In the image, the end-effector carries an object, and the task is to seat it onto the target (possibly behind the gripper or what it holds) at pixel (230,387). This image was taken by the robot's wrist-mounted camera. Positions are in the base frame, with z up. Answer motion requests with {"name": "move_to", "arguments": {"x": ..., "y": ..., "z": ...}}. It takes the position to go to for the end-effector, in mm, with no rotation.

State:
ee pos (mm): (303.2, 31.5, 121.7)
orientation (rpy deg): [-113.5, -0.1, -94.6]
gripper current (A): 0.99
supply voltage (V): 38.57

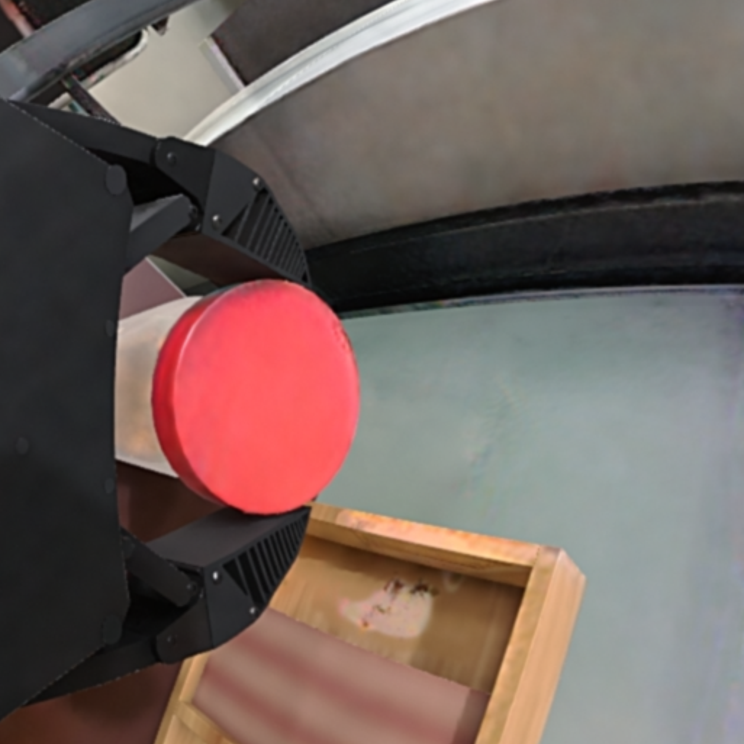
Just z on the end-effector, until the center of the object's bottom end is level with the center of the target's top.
{"name": "move_to", "arguments": {"x": 303.2, "y": 31.5, "z": 101.4}}
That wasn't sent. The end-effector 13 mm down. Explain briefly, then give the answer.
Now at (303.2, 31.5, 121.7)
Move by (0.0, 0.0, -13.0)
x: 303.2 + 0.0 = 303.2
y: 31.5 + 0.0 = 31.5
z: 121.7 - 13.0 = 108.7
Answer: {"name": "move_to", "arguments": {"x": 303.2, "y": 31.5, "z": 108.7}}
